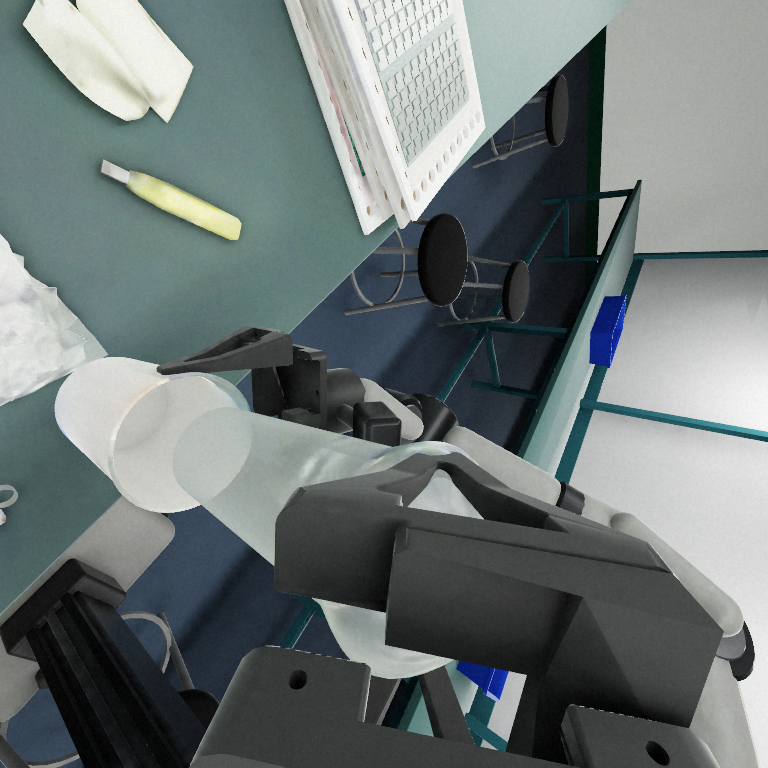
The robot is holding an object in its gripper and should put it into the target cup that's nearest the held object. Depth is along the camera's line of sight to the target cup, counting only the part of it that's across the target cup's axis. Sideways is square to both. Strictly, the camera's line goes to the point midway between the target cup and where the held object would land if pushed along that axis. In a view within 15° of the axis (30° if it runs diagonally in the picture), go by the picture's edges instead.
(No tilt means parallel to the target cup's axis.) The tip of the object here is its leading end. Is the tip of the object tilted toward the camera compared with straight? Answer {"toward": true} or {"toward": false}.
{"toward": true}
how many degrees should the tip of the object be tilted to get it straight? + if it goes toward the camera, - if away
-2°
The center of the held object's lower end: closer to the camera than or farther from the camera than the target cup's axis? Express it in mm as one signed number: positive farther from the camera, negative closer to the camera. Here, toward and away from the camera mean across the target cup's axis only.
-2.2
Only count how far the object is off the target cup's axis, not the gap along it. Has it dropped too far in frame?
No
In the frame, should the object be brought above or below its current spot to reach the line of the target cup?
Below
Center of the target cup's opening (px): [191, 442]
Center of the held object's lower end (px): [219, 451]
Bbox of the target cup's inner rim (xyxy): [113, 375, 250, 509]
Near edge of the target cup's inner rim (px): [129, 410]
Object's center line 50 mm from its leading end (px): [277, 480]
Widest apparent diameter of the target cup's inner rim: 149 px
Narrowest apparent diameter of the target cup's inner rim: 119 px
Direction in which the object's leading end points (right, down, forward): [-0.81, -0.18, 0.56]
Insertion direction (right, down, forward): [-0.79, -0.17, 0.58]
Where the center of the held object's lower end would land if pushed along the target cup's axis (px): [191, 437]
